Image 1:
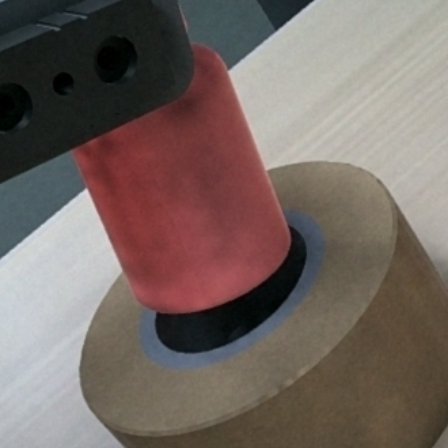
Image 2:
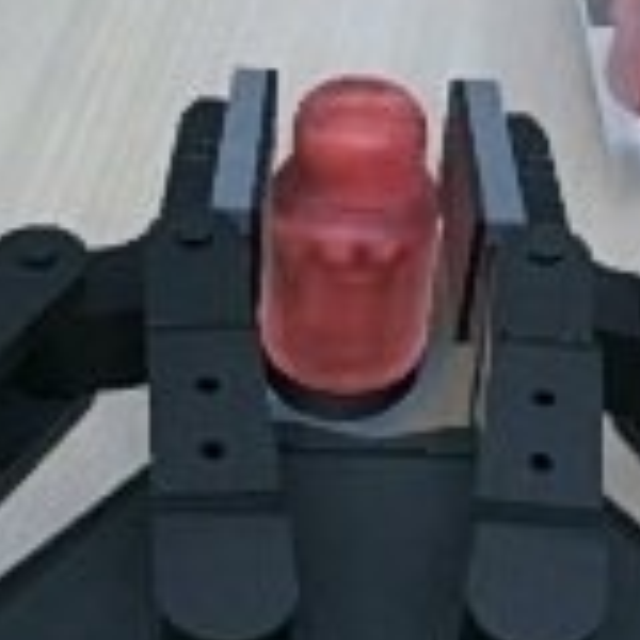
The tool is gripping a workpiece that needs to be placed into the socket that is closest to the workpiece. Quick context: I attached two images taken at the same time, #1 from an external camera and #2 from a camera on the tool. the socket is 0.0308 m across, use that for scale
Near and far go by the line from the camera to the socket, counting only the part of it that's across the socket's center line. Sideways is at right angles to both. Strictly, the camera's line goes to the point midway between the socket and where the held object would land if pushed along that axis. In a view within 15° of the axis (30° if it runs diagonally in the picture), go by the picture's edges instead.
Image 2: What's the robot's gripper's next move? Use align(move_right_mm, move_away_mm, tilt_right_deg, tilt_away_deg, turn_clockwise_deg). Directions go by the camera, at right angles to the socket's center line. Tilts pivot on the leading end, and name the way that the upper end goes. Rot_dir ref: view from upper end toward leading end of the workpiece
align(-0.4, 0.3, -1, -14, 0)
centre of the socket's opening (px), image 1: [229, 285]
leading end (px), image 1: [212, 265]
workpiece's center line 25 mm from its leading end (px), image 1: [160, 138]
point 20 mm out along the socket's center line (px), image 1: [167, 204]
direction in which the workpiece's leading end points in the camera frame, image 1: [0.32, 0.82, 0.47]
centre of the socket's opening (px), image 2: [340, 345]
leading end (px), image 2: [343, 333]
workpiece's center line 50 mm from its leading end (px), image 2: [360, 117]
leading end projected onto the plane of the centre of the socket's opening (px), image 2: [342, 347]
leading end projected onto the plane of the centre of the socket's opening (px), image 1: [228, 287]
